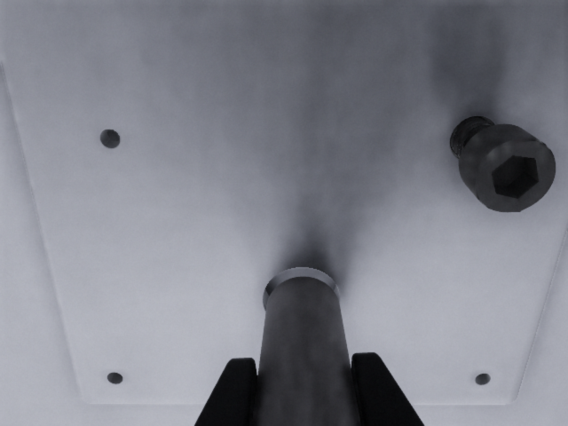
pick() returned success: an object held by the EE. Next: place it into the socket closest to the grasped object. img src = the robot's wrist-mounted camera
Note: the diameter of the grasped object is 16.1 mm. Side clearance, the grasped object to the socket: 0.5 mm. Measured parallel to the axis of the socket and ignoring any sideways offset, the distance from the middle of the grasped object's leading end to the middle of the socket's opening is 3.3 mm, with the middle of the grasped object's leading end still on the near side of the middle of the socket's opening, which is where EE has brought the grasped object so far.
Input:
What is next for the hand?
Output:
Tilt the object's back end 9.9° farther from the camera, pivoting on its leading end. Then guide it straight in.

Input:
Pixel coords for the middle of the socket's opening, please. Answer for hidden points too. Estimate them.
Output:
(301, 300)

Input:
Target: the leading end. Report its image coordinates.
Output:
(303, 309)

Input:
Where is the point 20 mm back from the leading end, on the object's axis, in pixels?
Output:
(304, 361)

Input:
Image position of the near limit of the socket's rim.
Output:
(299, 267)

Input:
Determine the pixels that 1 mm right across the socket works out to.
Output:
4.4

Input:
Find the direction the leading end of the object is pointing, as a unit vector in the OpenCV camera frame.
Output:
[0.03, -0.28, 0.96]

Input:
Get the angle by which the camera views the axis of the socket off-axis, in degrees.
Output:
36.4

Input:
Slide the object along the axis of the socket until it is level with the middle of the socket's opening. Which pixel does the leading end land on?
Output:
(302, 300)

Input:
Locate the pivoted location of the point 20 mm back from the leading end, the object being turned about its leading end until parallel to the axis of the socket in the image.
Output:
(307, 376)

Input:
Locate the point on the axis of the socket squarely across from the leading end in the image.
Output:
(302, 309)

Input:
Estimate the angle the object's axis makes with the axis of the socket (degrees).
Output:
9.9
